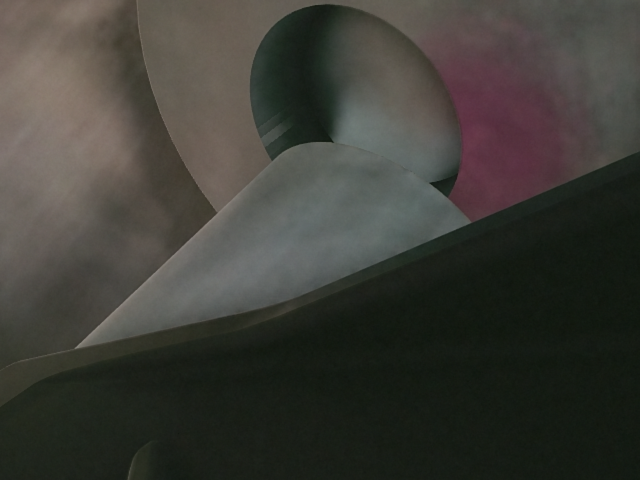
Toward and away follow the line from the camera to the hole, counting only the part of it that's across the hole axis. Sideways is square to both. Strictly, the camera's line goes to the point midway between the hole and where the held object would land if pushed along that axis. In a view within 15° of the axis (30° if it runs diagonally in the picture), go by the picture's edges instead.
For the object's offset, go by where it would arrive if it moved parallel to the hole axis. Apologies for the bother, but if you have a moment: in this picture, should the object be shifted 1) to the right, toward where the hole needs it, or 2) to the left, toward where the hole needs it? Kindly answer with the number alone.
2
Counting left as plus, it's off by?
-18.2 mm
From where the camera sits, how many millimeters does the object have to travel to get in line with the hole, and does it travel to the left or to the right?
18.2 mm, to the left
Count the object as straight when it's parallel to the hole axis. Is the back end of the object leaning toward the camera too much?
No
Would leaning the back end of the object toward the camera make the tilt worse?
No
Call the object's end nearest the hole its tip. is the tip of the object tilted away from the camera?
no
